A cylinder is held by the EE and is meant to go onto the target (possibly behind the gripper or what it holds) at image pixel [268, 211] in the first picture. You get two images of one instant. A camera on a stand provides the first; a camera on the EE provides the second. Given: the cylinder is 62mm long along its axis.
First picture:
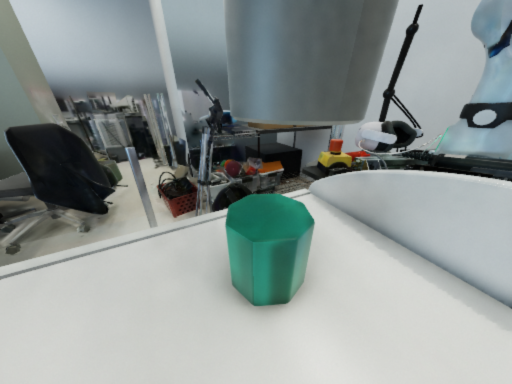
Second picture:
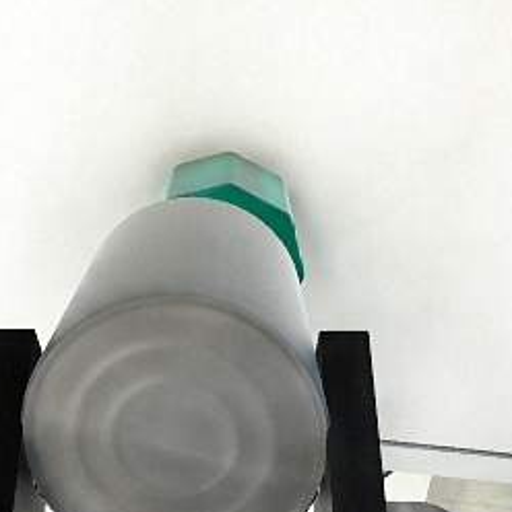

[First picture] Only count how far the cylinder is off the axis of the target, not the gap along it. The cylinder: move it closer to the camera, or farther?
Farther
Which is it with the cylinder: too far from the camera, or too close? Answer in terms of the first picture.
Too close to the camera, 0.9 mm.
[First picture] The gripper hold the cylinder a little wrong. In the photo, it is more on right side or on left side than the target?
Right side
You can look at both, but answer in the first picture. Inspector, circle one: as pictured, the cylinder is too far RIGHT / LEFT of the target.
Right
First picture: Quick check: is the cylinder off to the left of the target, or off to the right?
It's off to the right.
